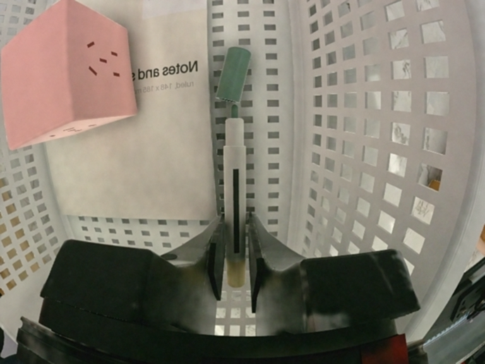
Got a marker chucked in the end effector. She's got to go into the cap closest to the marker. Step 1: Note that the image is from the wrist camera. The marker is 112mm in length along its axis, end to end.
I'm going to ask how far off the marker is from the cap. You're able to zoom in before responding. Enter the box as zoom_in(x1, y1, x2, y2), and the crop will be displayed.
zoom_in(170, 70, 270, 170)
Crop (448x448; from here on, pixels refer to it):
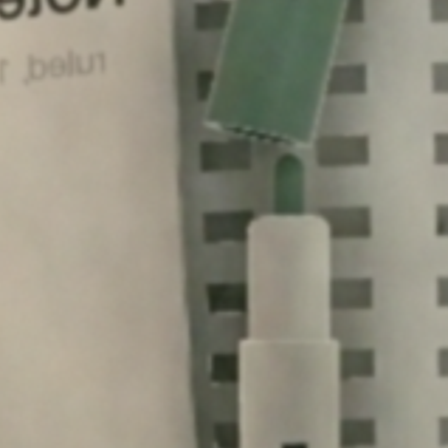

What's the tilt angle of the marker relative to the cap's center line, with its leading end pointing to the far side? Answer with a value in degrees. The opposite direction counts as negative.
5

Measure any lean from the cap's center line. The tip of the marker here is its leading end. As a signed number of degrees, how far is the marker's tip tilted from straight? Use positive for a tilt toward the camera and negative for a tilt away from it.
-5°

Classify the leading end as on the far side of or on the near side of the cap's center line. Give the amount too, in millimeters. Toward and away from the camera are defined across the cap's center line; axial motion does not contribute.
Unclear from this view: probably between 6.0 mm to the near side and 13.0 mm to the far side. A closer look or another angle would help.

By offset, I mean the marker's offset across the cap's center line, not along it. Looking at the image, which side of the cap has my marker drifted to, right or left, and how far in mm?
Right, 4.3 mm

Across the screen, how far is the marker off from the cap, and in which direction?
4.3 mm to the right

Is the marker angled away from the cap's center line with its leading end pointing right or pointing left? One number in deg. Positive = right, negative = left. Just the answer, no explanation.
-13
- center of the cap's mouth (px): [257, 134]
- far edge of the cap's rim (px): [257, 137]
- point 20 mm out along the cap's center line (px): [222, 290]
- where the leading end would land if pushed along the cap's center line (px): [291, 141]
